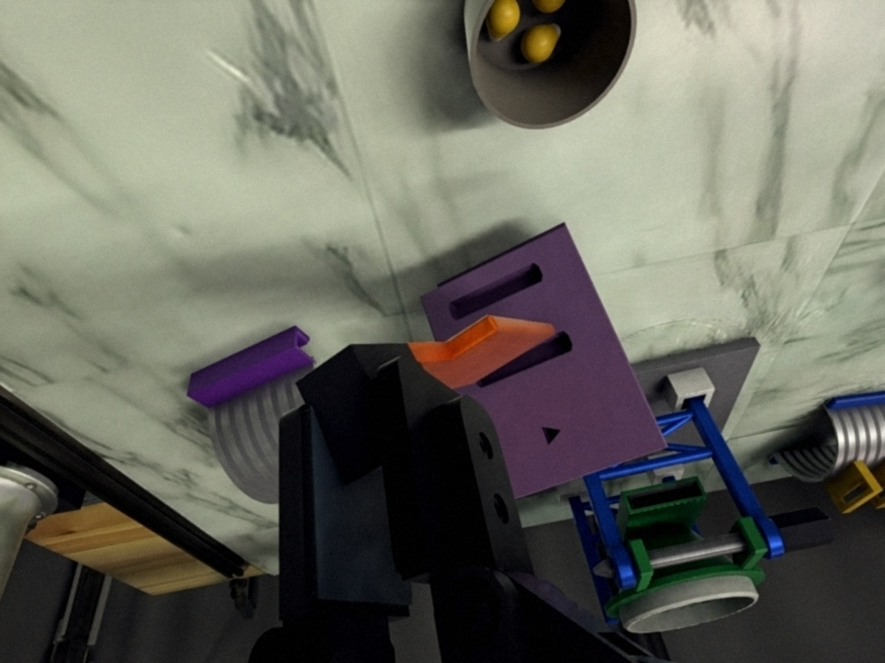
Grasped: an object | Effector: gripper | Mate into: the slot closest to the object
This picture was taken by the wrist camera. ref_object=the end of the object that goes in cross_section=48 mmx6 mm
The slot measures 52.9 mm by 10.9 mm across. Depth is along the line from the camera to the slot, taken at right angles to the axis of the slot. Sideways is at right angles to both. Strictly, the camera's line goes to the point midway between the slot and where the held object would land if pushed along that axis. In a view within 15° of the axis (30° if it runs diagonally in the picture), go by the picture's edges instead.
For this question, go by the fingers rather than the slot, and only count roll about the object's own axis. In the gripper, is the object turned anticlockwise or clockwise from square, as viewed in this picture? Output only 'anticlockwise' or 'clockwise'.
anticlockwise

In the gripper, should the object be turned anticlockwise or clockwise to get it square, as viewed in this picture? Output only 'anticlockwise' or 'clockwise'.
clockwise

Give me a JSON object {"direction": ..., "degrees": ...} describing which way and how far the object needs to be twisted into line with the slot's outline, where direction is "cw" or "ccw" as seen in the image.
{"direction": "cw", "degrees": 7.7}

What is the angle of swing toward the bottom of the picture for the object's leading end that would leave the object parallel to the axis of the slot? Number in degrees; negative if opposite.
+8.0

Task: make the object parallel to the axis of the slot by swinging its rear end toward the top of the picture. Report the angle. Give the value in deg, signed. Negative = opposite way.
+8.0

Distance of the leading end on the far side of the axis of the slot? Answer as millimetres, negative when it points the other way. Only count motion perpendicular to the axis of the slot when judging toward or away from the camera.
0

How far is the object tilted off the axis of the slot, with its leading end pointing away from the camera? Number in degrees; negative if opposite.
+5.2

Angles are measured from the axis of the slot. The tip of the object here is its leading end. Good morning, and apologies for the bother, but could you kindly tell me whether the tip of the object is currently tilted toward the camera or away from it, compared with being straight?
Away

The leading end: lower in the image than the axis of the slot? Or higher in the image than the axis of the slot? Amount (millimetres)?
0 mm
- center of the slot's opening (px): [520, 359]
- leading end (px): [510, 354]
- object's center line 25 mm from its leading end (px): [495, 355]
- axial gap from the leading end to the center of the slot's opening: 20 mm
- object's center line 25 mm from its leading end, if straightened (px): [495, 346]
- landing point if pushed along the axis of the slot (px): [520, 359]
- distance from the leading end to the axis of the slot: 0 mm
